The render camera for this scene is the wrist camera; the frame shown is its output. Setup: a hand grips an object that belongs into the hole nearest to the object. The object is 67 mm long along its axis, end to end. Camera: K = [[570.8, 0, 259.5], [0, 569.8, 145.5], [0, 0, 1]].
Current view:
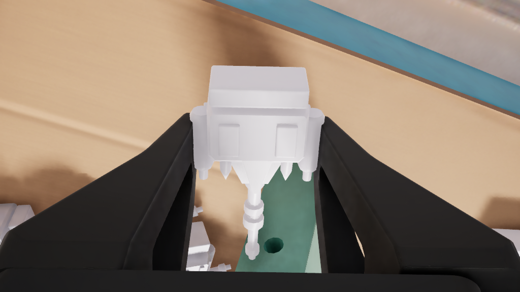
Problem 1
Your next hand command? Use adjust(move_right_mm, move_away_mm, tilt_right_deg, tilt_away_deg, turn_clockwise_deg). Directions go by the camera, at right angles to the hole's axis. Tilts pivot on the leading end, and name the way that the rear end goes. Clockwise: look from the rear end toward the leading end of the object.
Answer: adjust(7.7, 5.0, -14, 0, 0)
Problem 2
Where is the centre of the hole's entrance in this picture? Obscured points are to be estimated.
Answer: (273, 245)
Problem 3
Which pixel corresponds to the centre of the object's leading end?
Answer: (252, 257)
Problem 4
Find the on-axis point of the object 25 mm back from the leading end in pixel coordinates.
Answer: (254, 197)
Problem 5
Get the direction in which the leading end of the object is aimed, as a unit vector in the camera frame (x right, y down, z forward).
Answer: [-0.03, 0.81, 0.58]
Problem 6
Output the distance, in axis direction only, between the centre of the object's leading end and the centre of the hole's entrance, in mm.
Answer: 3.1 mm
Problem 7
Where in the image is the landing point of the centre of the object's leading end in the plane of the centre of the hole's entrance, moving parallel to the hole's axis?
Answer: (254, 263)
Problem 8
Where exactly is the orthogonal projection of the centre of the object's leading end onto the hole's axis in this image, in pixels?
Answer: (271, 238)
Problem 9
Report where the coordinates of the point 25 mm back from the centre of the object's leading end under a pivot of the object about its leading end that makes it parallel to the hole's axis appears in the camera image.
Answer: (234, 201)
